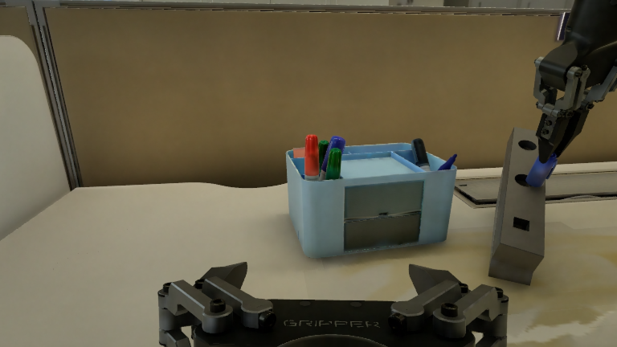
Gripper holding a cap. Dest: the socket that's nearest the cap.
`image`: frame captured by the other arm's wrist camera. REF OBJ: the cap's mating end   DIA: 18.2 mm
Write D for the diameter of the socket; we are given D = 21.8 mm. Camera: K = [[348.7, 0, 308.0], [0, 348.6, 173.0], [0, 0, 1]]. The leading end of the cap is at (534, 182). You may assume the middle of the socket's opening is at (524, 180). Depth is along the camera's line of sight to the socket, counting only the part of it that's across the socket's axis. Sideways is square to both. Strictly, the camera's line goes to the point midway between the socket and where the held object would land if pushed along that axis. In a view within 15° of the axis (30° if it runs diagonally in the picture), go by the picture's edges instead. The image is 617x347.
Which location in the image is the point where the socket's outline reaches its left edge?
(515, 176)
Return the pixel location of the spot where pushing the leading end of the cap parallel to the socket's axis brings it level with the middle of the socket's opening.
(533, 183)
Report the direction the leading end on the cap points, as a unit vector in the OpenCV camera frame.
[0.05, 0.73, 0.68]
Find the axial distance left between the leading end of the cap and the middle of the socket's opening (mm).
2.5 mm
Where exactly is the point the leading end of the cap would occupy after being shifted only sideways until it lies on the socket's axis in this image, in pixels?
(525, 178)
